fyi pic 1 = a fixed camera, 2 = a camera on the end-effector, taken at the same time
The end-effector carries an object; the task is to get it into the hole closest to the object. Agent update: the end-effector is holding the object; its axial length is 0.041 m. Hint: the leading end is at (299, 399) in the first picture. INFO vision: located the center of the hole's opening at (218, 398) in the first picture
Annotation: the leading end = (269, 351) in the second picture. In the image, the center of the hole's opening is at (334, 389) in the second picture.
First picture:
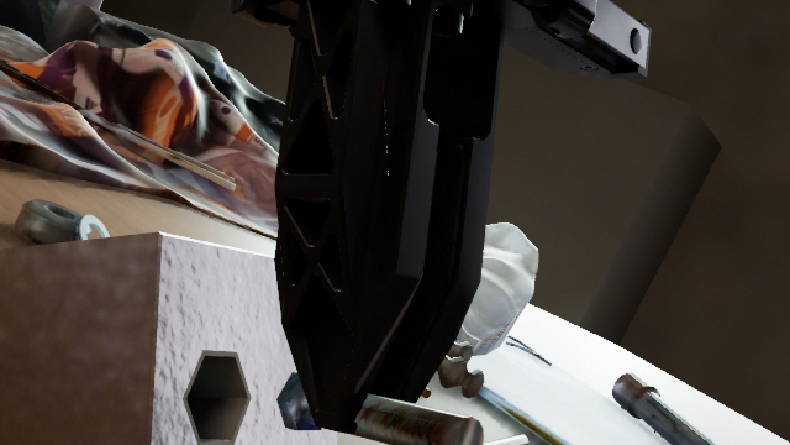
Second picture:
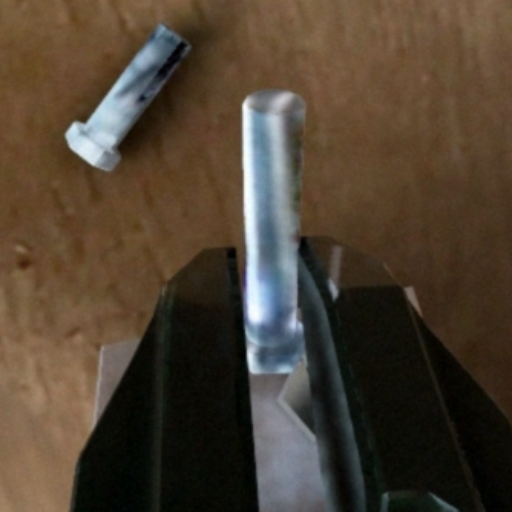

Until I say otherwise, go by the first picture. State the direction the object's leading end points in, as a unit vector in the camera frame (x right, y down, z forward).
[-0.73, -0.02, 0.68]
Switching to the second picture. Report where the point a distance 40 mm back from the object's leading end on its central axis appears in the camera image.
(275, 106)
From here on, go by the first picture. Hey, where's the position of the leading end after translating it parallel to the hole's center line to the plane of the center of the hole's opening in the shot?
(247, 398)
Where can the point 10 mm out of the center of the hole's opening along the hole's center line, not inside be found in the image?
(261, 398)
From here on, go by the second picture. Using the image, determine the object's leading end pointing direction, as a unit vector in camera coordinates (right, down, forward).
[-0.02, 0.82, 0.57]
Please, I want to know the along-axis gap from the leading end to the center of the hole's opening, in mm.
12.4 mm
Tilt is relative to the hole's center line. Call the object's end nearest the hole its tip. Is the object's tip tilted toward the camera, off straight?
Yes.
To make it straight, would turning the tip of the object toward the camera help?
No
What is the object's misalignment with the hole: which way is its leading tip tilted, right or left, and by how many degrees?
Left, 13.2 degrees
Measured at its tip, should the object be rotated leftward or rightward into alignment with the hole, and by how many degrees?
Rightward, 13.2°
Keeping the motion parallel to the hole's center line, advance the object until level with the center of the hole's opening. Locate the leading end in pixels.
(284, 398)
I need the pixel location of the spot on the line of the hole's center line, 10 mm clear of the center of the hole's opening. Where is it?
(326, 351)
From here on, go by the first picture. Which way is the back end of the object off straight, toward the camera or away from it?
Toward the camera, by 12.4°.
